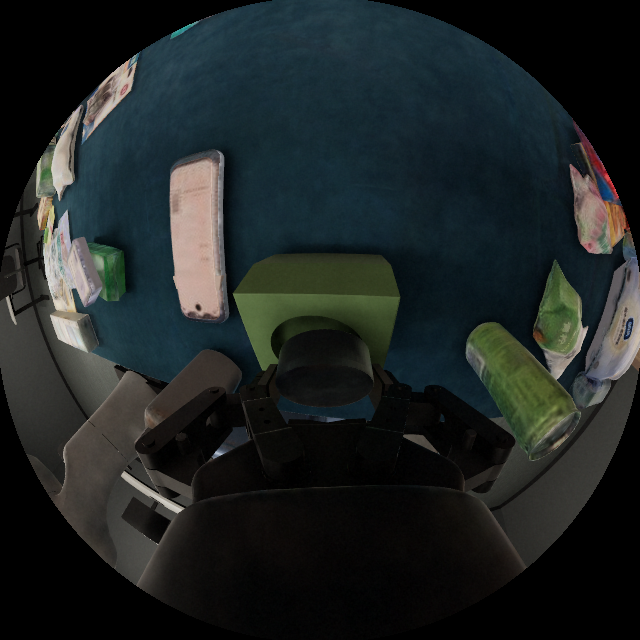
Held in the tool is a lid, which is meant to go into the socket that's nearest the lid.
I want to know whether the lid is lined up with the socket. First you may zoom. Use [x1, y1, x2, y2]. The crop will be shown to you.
[230, 260, 430, 460]
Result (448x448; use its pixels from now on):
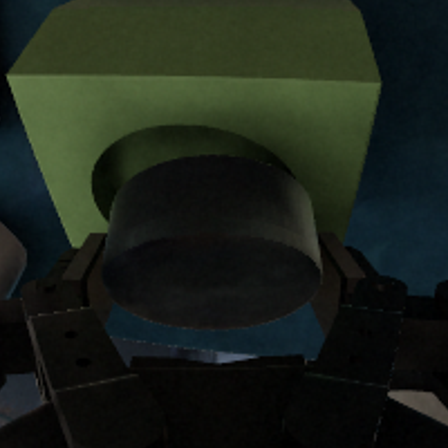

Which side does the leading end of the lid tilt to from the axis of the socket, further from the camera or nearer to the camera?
nearer

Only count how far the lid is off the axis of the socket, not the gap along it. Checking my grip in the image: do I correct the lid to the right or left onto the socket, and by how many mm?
Left, 6 mm

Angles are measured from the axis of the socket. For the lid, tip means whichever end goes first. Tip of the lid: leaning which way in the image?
Left

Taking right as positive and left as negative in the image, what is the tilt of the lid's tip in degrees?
-7°

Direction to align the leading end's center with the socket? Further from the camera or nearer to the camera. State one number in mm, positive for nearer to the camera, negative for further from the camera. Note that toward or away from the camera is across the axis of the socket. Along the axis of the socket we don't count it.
-1
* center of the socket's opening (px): (195,205)
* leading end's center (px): (211,220)
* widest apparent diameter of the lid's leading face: 200 px
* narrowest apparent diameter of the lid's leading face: 113 px
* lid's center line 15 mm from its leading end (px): (212,263)
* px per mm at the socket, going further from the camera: 2.0
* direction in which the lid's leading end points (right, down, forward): [0.00, -0.72, 0.69]
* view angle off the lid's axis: 56 deg
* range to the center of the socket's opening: 15.7 cm
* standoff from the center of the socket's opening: 6 mm
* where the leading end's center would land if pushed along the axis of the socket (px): (213,205)
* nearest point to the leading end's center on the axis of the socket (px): (192,219)
